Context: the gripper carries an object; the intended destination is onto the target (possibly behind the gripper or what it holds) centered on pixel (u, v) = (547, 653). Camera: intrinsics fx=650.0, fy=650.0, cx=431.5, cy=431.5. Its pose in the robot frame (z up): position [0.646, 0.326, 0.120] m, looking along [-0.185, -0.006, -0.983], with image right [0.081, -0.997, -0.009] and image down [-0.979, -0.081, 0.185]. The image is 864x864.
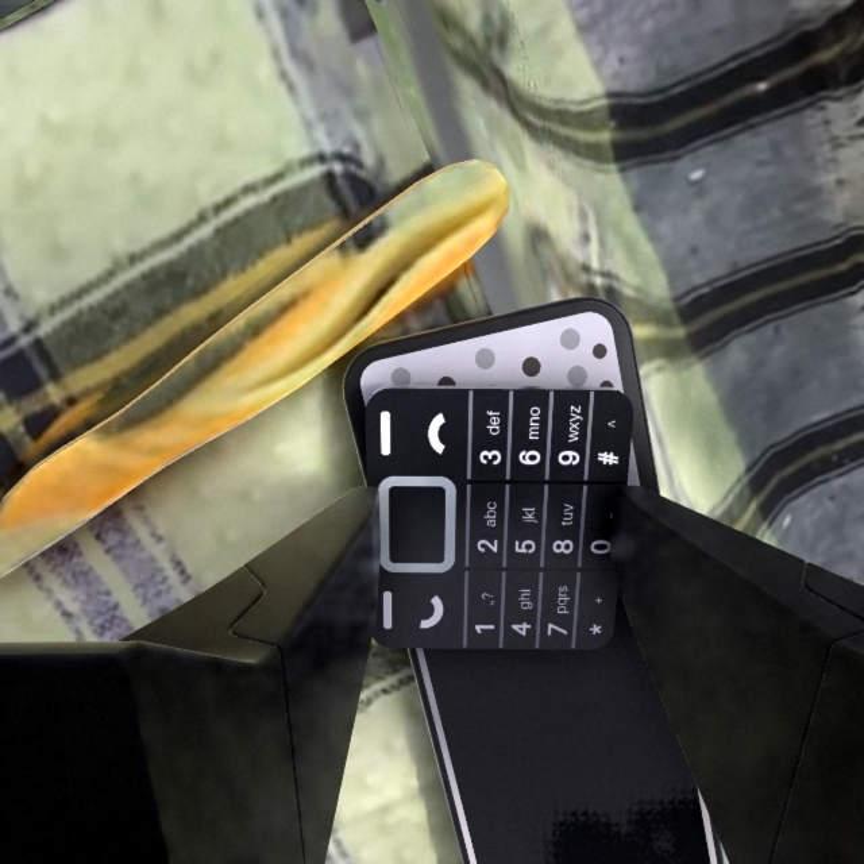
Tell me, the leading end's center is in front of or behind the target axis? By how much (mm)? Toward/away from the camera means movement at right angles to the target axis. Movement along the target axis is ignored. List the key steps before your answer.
Leading end at [493, 519], target at [547, 653]
Gap along the axis ≈ 2.9 mm
Pushed straight on, it lands at [492, 514]
Its miss has a component of 148.8 px toward the viewer
Scale that way ≈ 5.32 px/mm
Offset = 148.8 / 5.32 = 28.0 mm
Answer: 28.0 mm in front
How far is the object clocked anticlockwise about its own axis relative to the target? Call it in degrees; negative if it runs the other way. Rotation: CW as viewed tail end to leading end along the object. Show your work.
Across its leading end, its midline runs from [369, 518] to [618, 520]
Matched to the target, that would run from [373, 545] to [617, 493]
So it's rolled about 14° clockwise
Answer: -14
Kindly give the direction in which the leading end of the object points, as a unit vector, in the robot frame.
[0.08, 0.01, -1.00]
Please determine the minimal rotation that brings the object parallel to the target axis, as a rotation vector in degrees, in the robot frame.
[-1, 5, 0]
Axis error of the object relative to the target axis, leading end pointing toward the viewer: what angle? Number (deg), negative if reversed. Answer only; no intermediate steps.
5
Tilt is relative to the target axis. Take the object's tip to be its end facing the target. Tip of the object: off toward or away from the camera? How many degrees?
Toward, 5°
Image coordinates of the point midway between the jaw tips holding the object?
[488, 516]
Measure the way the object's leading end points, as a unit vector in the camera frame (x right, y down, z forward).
[0.00, -0.27, 0.96]
